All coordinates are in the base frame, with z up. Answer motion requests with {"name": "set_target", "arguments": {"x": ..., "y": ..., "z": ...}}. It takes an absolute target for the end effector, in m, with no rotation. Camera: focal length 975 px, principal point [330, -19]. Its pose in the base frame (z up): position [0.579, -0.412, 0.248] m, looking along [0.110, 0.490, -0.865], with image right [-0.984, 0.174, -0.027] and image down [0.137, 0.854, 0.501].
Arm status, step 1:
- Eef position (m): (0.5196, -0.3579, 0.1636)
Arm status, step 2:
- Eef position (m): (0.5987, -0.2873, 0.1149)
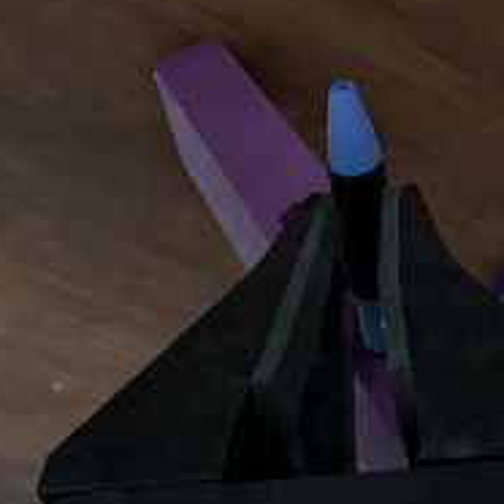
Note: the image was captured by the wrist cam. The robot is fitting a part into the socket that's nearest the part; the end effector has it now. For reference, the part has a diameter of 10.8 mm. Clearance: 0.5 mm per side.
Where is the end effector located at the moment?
(0.5987, -0.2873, 0.1149)
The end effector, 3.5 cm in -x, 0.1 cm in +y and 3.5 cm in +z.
{"name": "set_target", "arguments": {"x": 0.5637, "y": -0.2863, "z": 0.1499}}
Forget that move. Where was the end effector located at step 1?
(0.5196, -0.3579, 0.1636)
